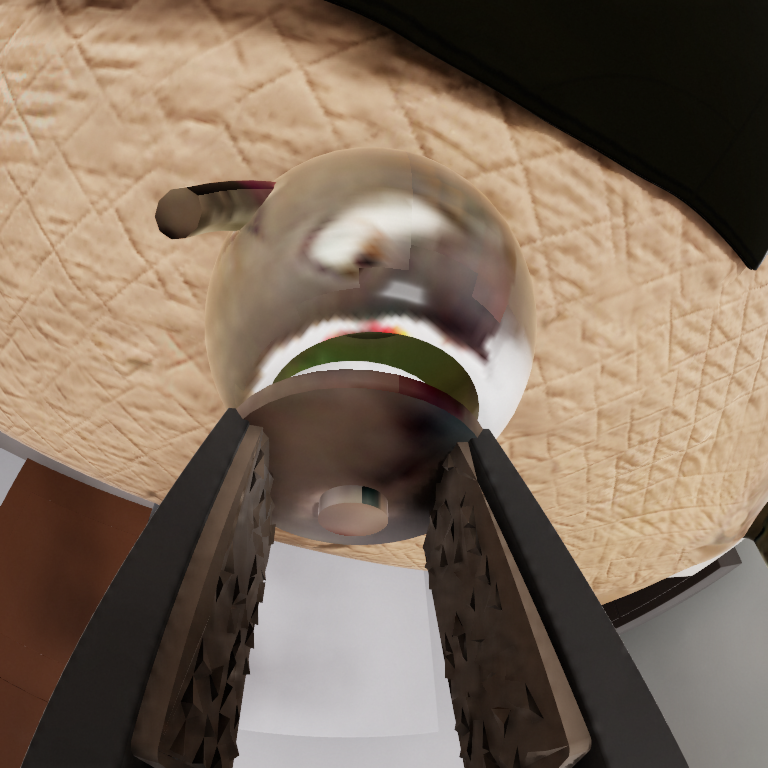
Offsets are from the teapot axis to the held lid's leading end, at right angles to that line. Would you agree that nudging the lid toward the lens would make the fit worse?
No

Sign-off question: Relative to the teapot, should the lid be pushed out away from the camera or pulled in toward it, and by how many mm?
In toward the camera, 1.9 mm

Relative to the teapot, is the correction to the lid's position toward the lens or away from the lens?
Toward the lens

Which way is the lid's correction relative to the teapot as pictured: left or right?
Right
